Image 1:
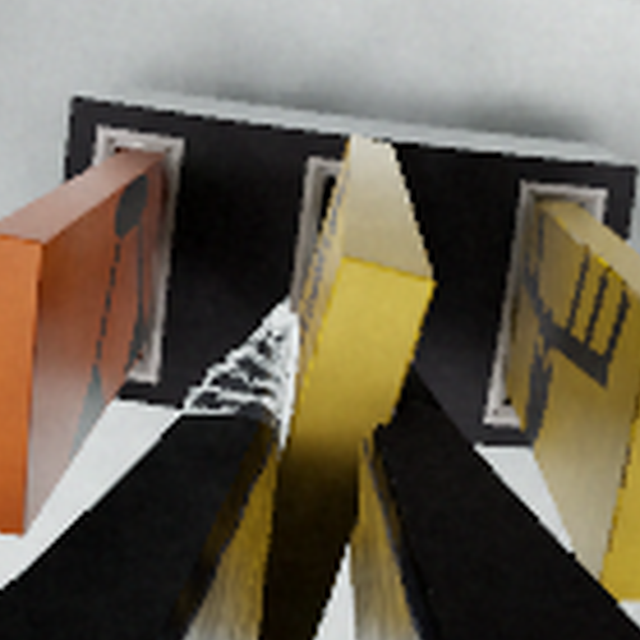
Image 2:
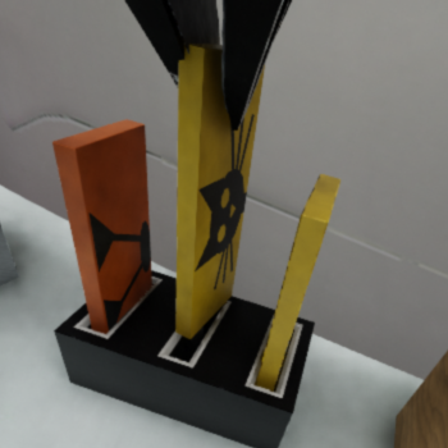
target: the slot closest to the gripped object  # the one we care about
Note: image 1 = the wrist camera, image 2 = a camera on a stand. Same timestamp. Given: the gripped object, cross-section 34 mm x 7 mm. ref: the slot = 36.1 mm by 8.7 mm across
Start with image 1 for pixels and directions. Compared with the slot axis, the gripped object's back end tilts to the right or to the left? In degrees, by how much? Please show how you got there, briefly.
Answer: Leading end at [341, 241]
50 mm back along its center line: [335, 326]
If it were straight, that would be at [338, 332]
The difference has a component of 2.8 px to the left
At about 8.99 px/mm, that's 2.8 / 8.99 = 0.3 mm
Its back end leans asin(0.3 / 50) = 0° that way
Answer: 0 degrees
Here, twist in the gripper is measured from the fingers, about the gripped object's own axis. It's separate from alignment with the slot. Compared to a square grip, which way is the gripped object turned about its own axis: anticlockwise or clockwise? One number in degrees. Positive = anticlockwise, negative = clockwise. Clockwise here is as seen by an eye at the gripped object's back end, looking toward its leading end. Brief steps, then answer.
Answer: Across its leading end, its midline runs from [320, 235] to [363, 247]
Square in the fingers, that would run from [319, 239] to [364, 242]
So it's rolled about 13° clockwise
Answer: -13
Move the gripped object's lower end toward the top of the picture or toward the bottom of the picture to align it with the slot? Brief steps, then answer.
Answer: Leading end at [341, 241], slot at [336, 288]
Gap along the axis ≈ 0.6 mm
Pushed straight in, it lands at [341, 240]
Its miss has a component of 48.4 px toward the top of the picture
Scale that way ≈ 6.04 px/mm
Offset = 48.4 / 6.04 = 8.0 mm
Answer: down
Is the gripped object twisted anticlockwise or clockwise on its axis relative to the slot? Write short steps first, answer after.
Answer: Across its leading end, its midline runs from [320, 235] to [363, 247]
Matched to the slot, that would run from [319, 238] to [363, 243]
So it's rolled about 9° clockwise
Answer: clockwise
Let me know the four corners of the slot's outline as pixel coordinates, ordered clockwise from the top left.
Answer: [317, 170], [383, 178], [354, 400], [290, 393]
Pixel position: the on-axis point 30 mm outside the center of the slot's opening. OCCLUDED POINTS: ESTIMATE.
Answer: [333, 344]
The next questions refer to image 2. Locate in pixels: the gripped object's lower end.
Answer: [206, 312]
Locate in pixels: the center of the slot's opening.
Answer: [198, 325]
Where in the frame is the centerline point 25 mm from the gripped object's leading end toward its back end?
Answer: [210, 264]
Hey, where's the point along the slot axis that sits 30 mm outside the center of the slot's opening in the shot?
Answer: [202, 265]
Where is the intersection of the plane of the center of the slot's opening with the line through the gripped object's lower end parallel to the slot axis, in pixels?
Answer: [206, 313]
